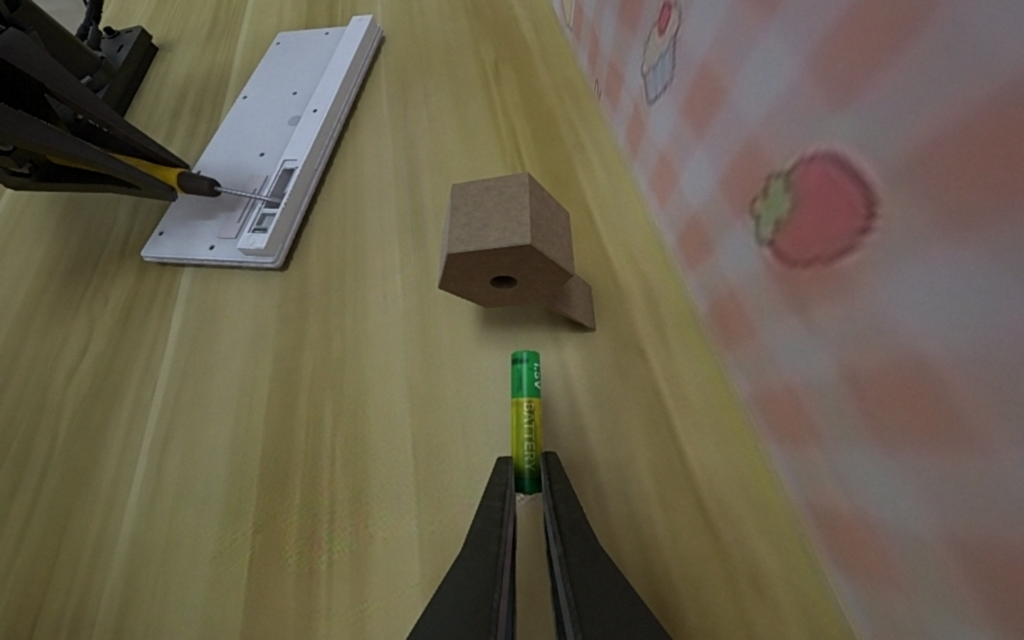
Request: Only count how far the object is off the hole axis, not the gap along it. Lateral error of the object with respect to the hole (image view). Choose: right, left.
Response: Right
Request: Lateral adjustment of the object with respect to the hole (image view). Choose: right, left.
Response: Left
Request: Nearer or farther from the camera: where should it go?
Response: farther
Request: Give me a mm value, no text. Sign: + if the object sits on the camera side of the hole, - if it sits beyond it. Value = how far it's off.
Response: 2
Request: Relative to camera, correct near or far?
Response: Far
